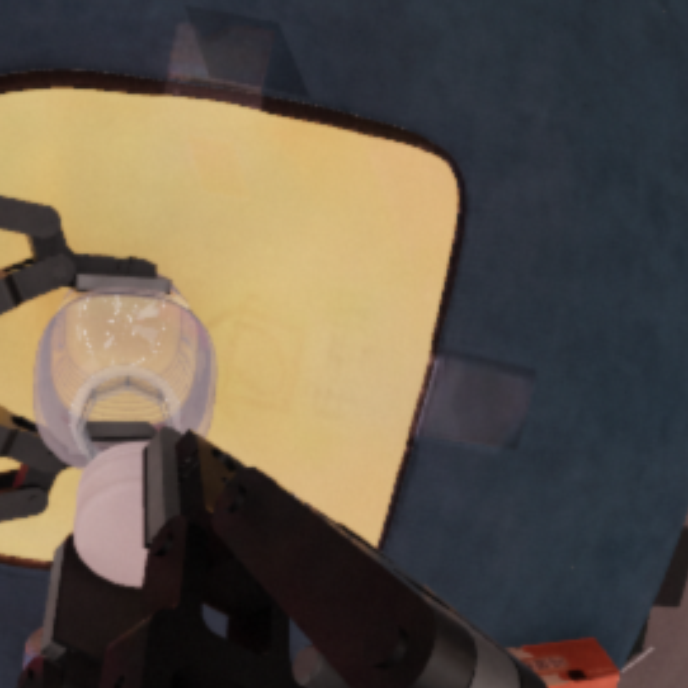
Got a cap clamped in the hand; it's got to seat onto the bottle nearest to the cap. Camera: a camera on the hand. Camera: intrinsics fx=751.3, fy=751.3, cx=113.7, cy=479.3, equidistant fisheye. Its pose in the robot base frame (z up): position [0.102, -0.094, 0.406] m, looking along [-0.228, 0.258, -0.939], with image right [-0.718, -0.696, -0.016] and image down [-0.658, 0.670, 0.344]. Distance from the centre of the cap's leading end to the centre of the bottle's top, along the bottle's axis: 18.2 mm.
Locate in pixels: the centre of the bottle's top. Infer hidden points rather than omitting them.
[125, 434]
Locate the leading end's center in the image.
[142, 495]
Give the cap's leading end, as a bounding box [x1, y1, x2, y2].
[77, 440, 206, 544]
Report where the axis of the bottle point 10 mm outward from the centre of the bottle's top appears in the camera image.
[125, 446]
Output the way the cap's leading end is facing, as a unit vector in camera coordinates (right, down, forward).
[0.04, -0.58, 0.81]
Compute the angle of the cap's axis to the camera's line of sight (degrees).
37°
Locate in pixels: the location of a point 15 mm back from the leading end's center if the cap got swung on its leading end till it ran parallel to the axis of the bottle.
[143, 519]
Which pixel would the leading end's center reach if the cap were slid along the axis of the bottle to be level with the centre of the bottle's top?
[140, 470]
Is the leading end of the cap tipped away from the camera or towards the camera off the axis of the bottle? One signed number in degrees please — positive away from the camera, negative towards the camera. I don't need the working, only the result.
-16
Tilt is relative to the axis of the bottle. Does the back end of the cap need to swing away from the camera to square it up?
No
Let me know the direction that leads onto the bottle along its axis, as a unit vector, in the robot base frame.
[0.00, 0.00, -1.00]
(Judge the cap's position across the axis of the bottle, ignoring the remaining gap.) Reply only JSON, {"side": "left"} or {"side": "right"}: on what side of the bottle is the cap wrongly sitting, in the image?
{"side": "right"}
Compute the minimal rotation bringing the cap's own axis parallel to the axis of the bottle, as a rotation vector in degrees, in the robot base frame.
[12, 10, 0]
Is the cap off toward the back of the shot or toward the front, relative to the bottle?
Toward the back
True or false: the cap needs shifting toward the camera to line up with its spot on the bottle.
True
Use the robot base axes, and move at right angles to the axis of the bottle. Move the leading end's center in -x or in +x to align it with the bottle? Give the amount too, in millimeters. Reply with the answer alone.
+x, 10.0 mm
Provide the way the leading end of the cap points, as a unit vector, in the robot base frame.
[0.17, -0.21, -0.96]
